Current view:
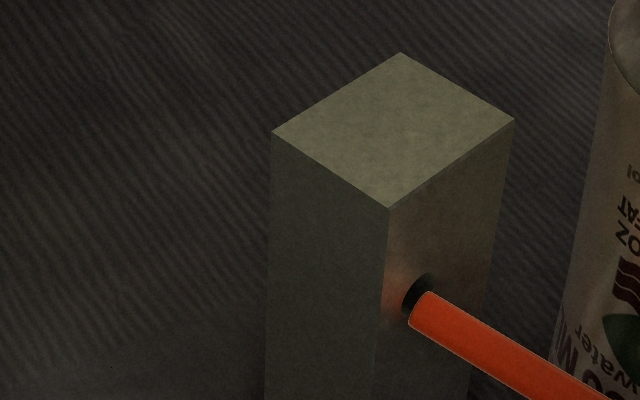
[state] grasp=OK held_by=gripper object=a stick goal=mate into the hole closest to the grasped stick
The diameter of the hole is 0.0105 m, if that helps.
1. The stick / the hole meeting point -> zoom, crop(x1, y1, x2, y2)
crop(390, 240, 550, 400)
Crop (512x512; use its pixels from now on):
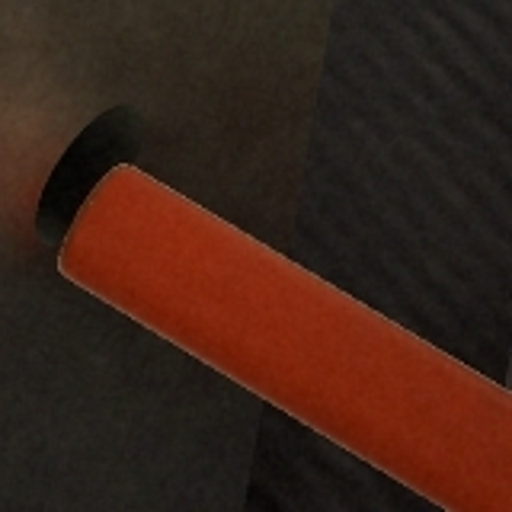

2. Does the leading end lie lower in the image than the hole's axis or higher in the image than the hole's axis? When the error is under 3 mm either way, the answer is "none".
none

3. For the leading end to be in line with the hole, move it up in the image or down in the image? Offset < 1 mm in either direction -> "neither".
up

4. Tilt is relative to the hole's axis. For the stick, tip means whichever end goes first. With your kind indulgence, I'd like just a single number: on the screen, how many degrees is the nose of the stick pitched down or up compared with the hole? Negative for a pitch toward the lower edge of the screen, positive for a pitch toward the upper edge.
-4°

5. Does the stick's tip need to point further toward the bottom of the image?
No

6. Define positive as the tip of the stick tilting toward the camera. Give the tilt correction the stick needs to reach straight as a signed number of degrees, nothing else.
-8

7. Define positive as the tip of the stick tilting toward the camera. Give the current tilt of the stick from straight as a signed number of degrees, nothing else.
8
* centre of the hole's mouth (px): [90, 174]
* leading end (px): [93, 218]
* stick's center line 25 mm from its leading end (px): [434, 424]
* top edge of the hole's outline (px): [137, 106]
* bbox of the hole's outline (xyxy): [35, 103, 144, 245]
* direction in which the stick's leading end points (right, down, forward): [-0.81, -0.47, 0.36]
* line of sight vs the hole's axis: 66°
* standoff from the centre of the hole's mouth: 1.9 mm
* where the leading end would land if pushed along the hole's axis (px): [71, 202]
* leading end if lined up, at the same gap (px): [112, 190]
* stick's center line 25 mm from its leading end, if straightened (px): [408, 437]
